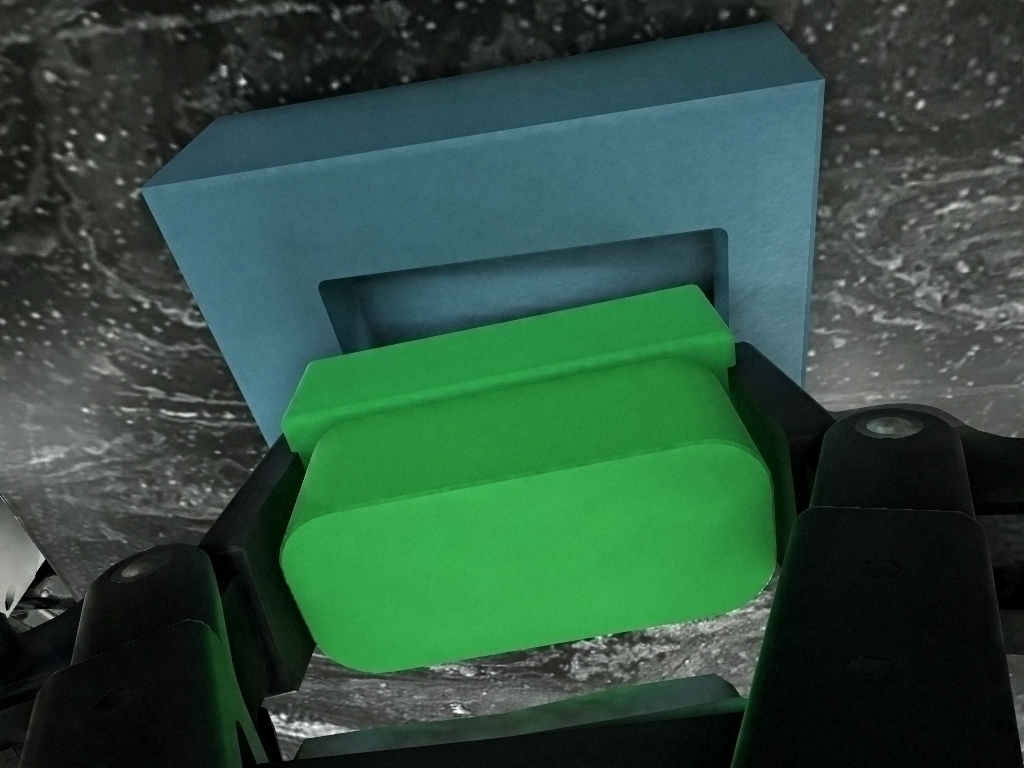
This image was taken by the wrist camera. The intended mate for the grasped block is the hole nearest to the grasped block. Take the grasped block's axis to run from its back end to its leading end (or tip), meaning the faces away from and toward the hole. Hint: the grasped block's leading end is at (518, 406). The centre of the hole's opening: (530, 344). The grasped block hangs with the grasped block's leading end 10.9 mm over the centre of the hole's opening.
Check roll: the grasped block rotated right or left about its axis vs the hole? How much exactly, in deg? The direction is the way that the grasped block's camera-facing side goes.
left, 1 degree
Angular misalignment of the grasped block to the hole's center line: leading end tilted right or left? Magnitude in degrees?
left, 5 degrees
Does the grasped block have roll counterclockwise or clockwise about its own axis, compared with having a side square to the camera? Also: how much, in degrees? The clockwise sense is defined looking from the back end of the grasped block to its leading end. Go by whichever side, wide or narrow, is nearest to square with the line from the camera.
counterclockwise, 7 degrees
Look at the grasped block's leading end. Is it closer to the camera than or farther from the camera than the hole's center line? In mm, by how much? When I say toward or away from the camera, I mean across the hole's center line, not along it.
farther, 5.0 mm
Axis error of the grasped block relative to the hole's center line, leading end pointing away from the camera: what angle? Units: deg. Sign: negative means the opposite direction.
9
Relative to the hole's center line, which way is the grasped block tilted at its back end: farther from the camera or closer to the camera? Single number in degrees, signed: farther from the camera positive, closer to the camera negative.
-9
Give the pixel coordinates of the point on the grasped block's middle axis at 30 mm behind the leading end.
(528, 522)
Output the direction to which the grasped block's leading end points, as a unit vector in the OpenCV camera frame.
[-0.03, -0.48, 0.87]
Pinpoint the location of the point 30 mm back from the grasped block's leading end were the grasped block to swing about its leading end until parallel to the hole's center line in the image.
(506, 547)
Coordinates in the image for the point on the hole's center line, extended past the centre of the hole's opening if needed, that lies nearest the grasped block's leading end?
(528, 383)
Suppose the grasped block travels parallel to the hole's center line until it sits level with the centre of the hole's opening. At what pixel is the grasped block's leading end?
(521, 367)
